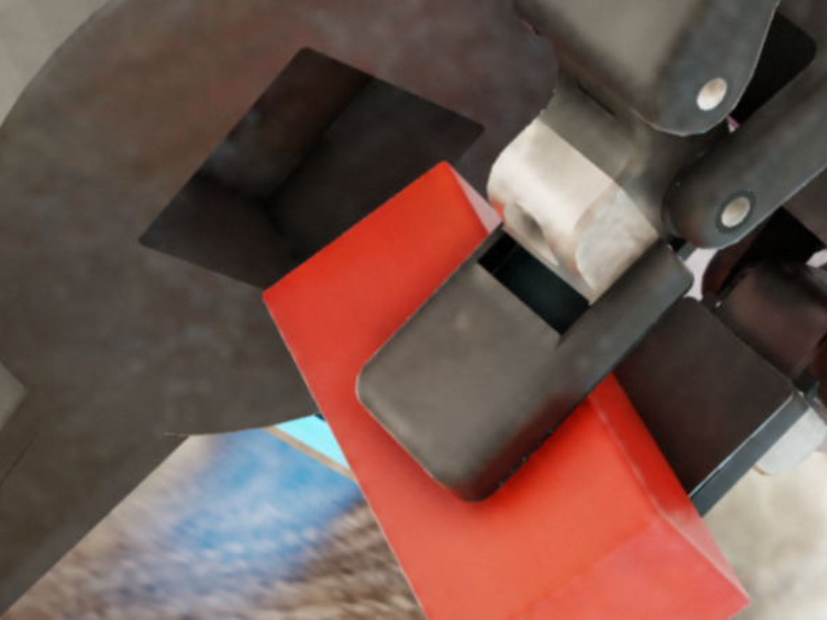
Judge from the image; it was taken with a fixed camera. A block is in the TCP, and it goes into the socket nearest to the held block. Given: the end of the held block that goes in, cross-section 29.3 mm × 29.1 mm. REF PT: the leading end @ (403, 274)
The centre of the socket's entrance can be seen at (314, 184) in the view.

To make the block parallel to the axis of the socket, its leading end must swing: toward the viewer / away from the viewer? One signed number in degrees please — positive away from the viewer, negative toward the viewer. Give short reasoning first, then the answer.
If it were straight, the block would be seen about 51° from end-on
It's seen about 52° from end-on
Its back end leans 52 - 51 = 1° away from the viewer, so its leading end points toward the viewer
=> 1
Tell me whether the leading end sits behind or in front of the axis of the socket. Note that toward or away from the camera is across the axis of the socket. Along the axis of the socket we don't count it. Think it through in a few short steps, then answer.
Leading end at (403, 274), socket at (314, 184)
Gap along the axis ≈ 14.5 mm
Pushed straight in, it lands at (360, 201)
Its miss has a component of 37.7 px away from the viewer
Scale that way ≈ 4.99 px/mm
Offset = 37.7 / 4.99 = 7.6 mm
=> Behind
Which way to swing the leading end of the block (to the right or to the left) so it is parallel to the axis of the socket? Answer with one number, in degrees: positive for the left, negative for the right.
1
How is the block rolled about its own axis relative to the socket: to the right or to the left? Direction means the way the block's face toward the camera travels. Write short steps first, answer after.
Across its leading end, its midline runs from (313, 340) to (495, 208)
Matched to the socket, that would run from (332, 351) to (477, 196)
So it's rolled about 16° to the right
=> Right
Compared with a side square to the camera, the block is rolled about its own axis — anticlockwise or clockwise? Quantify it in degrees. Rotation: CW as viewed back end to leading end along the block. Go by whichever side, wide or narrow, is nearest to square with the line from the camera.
Anticlockwise, 11 degrees
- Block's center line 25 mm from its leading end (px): (482, 414)
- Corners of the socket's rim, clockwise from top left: (305, 43), (487, 127), (322, 310), (134, 242)
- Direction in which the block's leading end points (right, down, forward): [-0.39, -0.67, 0.63]
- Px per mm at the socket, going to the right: 7.7
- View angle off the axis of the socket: 49 degrees
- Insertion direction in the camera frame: [-0.40, -0.66, 0.64]
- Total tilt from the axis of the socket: 1 degree
